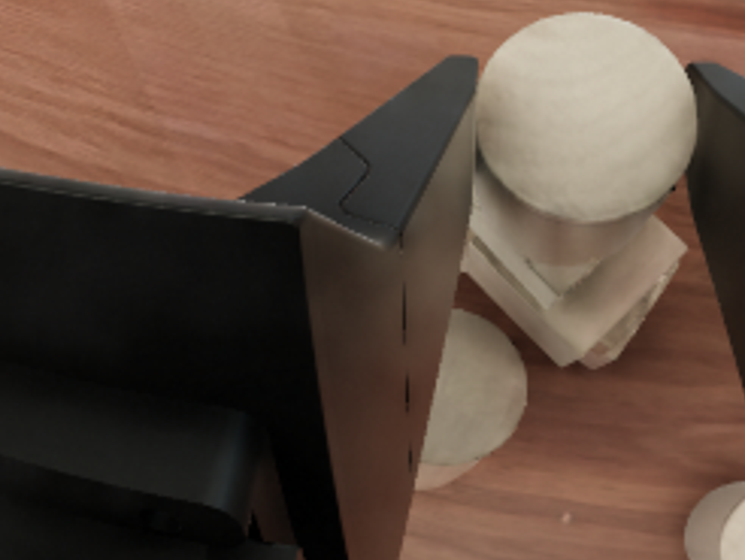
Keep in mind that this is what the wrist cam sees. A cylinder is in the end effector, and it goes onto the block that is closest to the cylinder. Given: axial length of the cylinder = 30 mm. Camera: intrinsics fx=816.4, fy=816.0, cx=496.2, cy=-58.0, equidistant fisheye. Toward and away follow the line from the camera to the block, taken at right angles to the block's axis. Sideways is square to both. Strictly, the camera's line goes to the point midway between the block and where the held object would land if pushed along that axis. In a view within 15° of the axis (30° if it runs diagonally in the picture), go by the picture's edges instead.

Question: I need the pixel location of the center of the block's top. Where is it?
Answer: (561, 180)

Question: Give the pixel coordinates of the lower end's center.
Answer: (564, 179)

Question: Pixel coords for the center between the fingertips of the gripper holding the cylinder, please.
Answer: (572, 96)

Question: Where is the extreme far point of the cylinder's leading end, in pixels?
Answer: (598, 104)

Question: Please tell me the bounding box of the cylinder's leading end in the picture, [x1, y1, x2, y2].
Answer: [474, 97, 653, 266]

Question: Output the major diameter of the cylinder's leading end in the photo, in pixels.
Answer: 180 px

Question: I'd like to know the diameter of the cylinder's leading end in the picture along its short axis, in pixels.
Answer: 168 px

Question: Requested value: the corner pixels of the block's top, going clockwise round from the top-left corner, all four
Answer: (440, 170), (563, 71), (679, 186), (559, 298)

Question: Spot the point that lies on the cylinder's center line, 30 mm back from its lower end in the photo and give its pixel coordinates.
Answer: (589, 110)

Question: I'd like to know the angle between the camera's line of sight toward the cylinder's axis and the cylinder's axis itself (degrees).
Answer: 18.0°

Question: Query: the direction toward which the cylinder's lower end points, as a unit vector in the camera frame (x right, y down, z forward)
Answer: [-0.03, 0.55, 0.83]

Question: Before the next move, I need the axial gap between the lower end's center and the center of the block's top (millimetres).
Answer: 8.2 mm

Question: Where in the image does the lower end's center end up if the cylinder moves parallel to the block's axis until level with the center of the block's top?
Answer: (558, 194)

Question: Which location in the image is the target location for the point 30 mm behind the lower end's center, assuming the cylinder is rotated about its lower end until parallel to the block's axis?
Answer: (598, 107)

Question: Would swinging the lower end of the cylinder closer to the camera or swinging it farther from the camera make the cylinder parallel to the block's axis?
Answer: closer

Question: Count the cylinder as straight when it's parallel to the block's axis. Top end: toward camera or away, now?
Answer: toward

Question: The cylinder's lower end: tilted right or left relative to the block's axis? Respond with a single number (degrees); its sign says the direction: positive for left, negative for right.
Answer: -1.7

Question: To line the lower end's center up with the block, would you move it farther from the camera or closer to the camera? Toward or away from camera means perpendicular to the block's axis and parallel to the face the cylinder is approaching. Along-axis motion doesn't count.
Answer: farther

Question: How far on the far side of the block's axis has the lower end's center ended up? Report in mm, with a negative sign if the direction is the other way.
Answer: -2.6

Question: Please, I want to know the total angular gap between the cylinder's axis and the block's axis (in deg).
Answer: 2.4°
